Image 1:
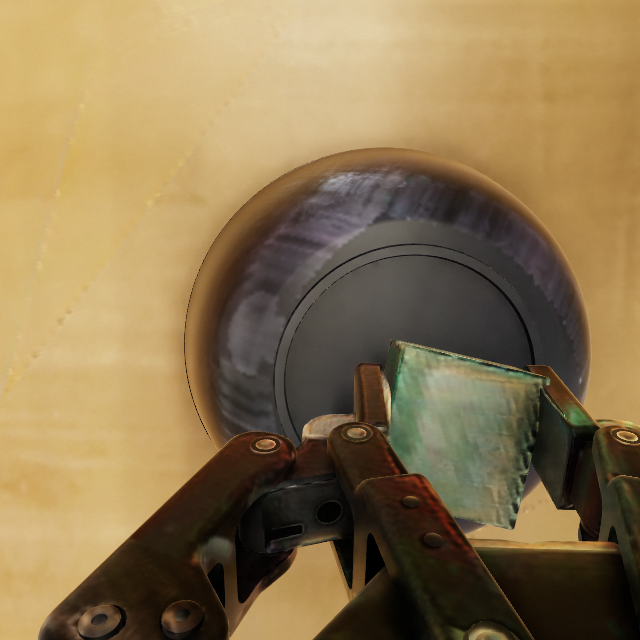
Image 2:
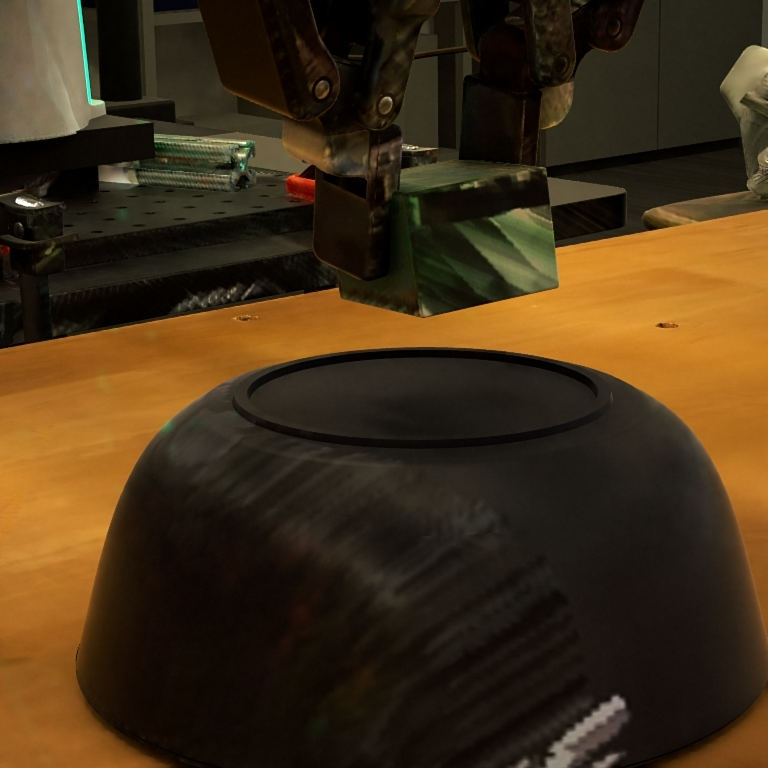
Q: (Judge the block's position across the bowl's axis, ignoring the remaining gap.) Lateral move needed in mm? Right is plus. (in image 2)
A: -7.0 mm
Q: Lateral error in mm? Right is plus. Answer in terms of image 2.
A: 7.0 mm
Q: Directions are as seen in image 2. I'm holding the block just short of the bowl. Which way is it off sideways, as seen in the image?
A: Right.
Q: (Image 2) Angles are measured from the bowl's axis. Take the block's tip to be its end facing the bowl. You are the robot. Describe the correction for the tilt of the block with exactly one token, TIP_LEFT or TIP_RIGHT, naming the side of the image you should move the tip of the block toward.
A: TIP_LEFT
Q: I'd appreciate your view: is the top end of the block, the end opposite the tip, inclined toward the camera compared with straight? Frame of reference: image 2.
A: No
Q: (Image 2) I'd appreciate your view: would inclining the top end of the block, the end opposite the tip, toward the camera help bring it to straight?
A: Yes
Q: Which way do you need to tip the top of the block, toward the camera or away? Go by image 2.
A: toward
